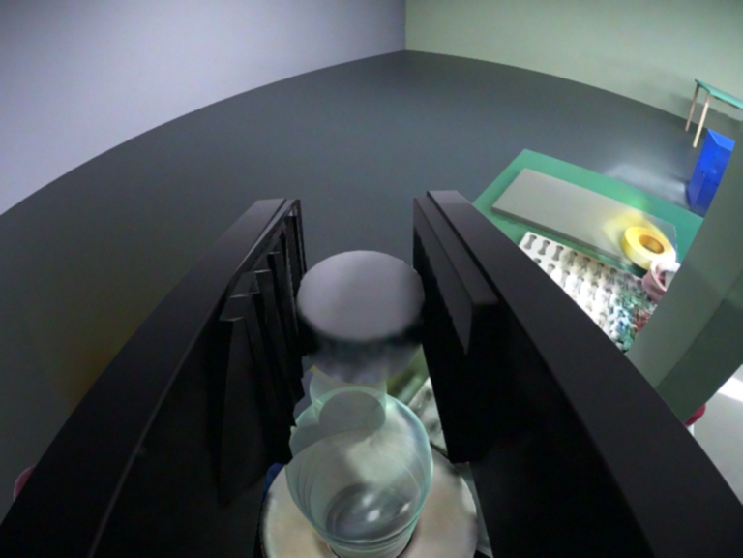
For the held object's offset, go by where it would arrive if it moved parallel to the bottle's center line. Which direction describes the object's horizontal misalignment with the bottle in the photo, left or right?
Right

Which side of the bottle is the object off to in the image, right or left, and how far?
Right, 4.8 mm

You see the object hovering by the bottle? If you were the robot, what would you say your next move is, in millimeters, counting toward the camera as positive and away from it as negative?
-7.1 mm

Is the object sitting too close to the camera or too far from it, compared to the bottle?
Too close
